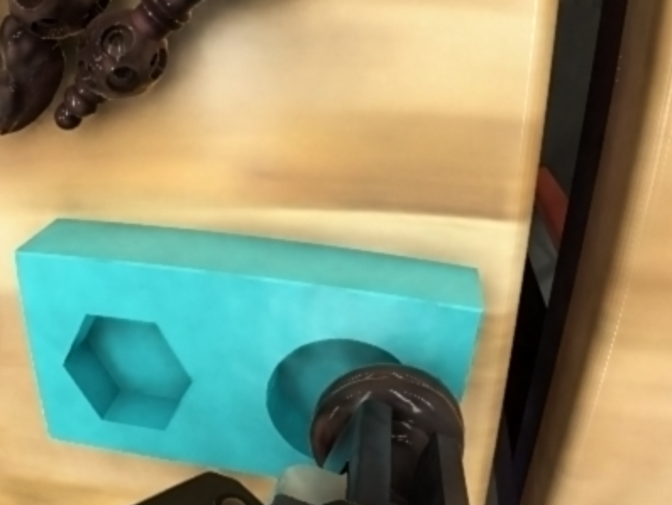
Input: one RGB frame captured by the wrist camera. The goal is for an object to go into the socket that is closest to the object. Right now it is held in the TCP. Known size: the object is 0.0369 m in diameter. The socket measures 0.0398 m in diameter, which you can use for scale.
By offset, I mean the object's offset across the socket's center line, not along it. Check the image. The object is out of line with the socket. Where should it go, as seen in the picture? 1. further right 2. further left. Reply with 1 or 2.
2
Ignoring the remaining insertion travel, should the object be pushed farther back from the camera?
Yes.
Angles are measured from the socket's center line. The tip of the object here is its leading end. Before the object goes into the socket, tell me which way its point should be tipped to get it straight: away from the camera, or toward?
Away
